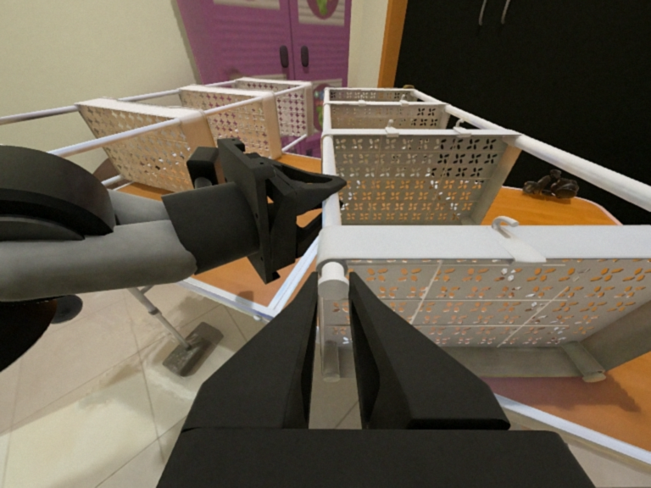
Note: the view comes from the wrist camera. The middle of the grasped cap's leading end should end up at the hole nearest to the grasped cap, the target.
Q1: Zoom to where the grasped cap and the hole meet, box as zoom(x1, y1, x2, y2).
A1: zoom(290, 220, 390, 320)
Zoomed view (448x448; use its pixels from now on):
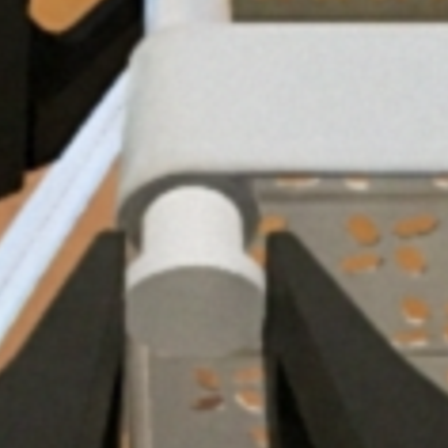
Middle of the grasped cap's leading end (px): (191, 218)
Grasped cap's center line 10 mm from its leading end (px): (193, 276)
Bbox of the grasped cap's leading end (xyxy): [143, 183, 240, 250]
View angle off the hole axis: 48 degrees
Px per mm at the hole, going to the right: 7.4
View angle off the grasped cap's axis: 47 degrees
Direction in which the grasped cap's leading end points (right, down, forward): [0.00, -0.65, 0.76]
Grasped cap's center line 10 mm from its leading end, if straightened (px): (193, 277)
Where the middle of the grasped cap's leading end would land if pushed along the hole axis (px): (191, 214)
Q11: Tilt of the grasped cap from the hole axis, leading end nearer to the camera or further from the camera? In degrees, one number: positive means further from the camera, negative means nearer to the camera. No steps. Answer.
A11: 1
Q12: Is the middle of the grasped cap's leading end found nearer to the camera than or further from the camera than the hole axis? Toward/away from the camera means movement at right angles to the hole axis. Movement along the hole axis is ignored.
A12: Nearer
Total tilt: 1 degree
